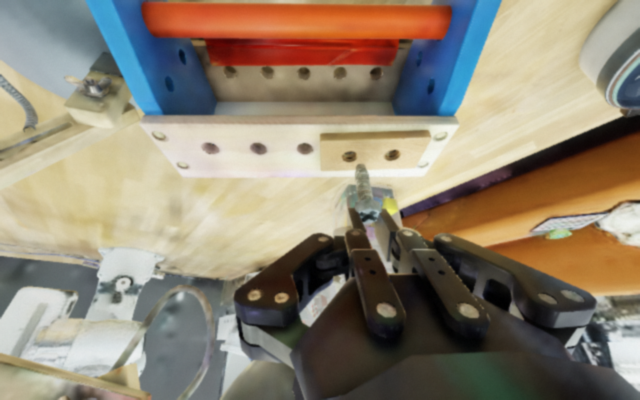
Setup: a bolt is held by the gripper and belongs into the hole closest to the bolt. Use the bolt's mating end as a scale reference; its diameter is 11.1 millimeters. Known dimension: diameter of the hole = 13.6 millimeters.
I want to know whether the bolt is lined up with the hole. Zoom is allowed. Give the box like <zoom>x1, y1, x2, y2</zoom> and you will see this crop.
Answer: <zoom>310, 120, 410, 220</zoom>
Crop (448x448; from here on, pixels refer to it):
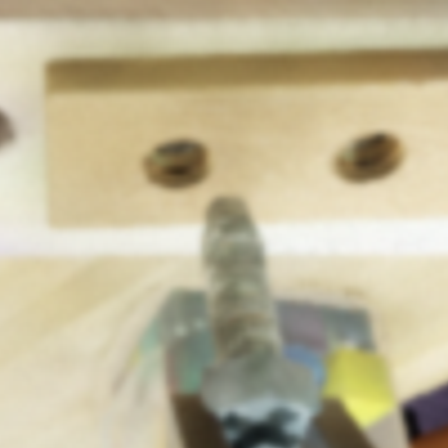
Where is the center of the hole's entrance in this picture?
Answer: (178, 166)
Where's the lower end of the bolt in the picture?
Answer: (226, 209)
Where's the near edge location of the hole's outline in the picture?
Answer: (175, 142)
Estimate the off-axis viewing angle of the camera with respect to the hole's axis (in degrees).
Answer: 50°
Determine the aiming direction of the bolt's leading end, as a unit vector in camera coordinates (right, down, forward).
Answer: [0.01, -0.79, 0.61]
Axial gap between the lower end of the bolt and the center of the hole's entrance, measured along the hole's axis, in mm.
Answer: 8.3 mm
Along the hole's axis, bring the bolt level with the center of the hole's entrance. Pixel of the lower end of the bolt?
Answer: (221, 175)
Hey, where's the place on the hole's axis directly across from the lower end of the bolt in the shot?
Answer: (182, 200)
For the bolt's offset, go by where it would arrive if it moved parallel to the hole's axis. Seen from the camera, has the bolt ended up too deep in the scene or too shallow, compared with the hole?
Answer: Too deep
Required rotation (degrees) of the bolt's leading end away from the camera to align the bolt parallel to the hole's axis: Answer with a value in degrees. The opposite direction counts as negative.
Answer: -8
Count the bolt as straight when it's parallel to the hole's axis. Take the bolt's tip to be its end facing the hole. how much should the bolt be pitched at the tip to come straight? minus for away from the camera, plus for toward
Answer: +8°
